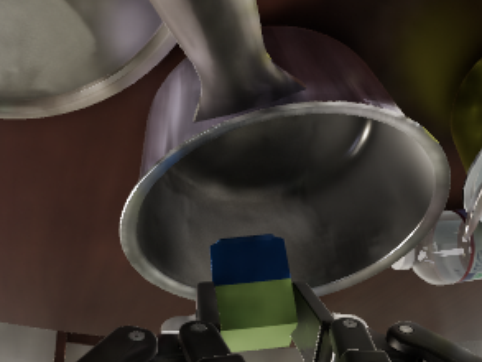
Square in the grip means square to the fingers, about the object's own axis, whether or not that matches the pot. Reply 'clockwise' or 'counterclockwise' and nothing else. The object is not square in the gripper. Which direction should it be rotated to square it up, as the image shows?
clockwise

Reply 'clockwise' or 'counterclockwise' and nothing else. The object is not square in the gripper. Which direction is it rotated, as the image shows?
counterclockwise

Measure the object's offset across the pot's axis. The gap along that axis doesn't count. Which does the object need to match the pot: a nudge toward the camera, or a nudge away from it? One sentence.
It needs a nudge toward the camera.

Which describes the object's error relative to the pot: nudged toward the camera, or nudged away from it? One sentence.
It's nudged away from the camera.

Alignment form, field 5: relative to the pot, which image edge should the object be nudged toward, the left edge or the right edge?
Right edge

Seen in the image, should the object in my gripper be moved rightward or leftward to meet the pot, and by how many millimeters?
Rightward, 22.1 mm
